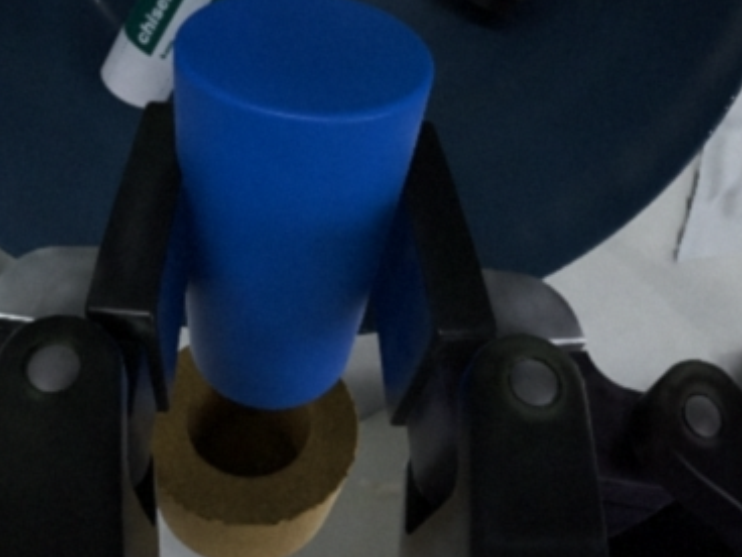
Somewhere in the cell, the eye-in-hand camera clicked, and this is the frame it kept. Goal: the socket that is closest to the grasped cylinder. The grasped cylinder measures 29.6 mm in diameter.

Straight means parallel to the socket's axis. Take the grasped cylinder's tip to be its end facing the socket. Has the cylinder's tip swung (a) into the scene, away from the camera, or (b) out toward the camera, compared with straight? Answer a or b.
a
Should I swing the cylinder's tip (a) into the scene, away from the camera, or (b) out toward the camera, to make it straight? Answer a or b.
b
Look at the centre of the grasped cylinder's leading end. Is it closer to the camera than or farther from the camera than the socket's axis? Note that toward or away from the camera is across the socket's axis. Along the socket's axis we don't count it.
closer
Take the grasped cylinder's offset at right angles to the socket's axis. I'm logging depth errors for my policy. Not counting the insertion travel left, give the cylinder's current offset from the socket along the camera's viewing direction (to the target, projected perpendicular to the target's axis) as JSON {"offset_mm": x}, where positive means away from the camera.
{"offset_mm": -5.4}
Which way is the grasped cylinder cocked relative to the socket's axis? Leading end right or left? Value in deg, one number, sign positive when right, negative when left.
0
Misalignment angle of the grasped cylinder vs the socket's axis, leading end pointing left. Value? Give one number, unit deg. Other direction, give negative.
0
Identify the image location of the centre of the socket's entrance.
[248, 420]
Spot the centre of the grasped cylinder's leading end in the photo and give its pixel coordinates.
[270, 338]
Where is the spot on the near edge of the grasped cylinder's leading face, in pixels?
[263, 410]
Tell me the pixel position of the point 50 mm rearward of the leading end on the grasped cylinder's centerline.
[296, 115]
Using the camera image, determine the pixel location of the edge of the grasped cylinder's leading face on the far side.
[275, 276]
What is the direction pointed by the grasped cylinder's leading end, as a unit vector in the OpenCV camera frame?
[-0.08, 0.76, 0.65]
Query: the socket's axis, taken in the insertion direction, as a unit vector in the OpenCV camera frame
[-0.08, 0.78, 0.63]
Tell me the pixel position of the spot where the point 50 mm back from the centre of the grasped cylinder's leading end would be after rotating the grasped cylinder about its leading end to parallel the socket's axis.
[297, 108]
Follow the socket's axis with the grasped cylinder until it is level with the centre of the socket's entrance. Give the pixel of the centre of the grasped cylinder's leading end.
[258, 440]
